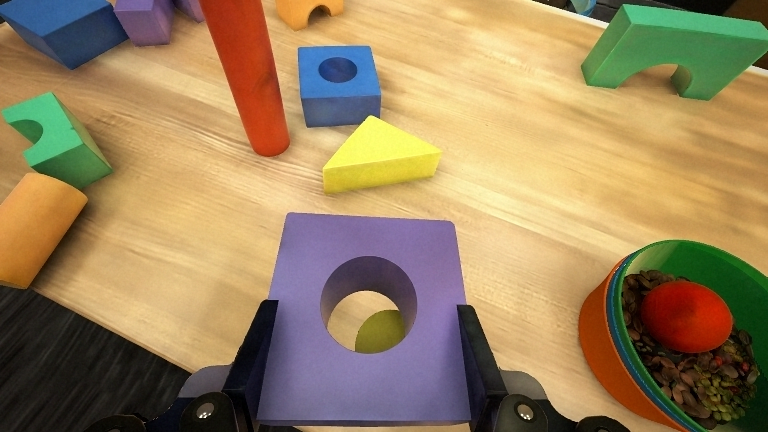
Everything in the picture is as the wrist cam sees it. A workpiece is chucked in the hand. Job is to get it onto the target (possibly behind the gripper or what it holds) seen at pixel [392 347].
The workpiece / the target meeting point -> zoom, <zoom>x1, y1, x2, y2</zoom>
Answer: <zoom>200, 112, 520, 432</zoom>
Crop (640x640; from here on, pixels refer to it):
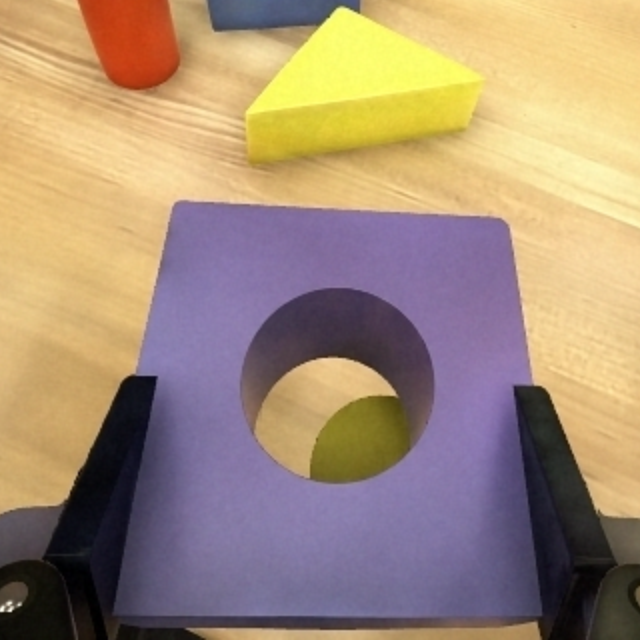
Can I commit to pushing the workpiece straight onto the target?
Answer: No. Tilt the workpiece's rear end 5° down in the image, pivoting on its bottom. Shift the workpiece 14.1 mm right and 5.9 mm down in the image. Then push it straight on.
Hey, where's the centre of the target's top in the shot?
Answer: (385, 470)
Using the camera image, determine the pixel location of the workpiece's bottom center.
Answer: (332, 434)
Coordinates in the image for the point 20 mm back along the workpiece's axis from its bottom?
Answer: (335, 407)
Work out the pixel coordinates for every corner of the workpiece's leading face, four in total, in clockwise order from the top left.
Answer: (195, 281), (475, 293), (508, 631), (135, 628)
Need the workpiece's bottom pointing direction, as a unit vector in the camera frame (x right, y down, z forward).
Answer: [-0.08, 0.56, 0.82]
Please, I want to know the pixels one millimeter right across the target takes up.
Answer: 3.9
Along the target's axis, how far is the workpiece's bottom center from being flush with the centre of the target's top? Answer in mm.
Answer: Can't tell exactly from nearly end-on: about 4 to 23 mm. A look from the side would help.
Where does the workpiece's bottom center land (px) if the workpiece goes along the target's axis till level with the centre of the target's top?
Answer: (330, 445)
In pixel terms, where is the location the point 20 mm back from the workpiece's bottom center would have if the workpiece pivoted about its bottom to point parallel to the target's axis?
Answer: (334, 416)
